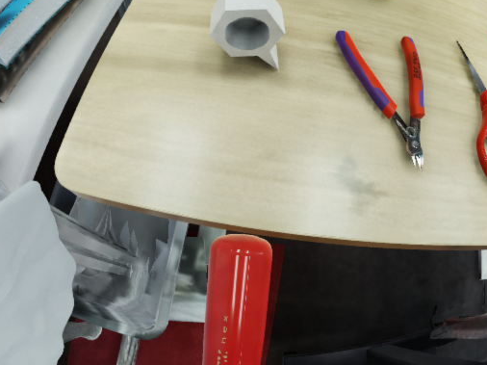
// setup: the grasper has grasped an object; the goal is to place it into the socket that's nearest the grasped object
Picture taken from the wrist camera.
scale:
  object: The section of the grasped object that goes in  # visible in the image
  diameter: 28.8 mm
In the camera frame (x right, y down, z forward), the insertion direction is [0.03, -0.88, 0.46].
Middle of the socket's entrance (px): (247, 34)
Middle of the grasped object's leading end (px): (242, 234)
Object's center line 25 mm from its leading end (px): (238, 286)
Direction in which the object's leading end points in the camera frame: [0.07, -0.97, 0.22]
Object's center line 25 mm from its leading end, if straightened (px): (241, 289)
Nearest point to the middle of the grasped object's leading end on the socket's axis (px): (249, 234)
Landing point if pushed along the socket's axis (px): (242, 34)
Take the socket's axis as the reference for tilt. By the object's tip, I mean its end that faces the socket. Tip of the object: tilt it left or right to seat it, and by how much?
Left by 3.5°
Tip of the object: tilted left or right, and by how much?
Right by 3.5°
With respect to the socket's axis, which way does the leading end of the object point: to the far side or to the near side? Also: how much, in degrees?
14.8° to the near side
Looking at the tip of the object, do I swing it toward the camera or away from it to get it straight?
Away
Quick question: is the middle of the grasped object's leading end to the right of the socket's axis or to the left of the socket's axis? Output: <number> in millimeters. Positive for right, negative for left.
-3.1
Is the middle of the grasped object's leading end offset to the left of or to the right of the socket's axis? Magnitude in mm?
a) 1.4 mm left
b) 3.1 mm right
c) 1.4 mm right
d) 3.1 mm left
d
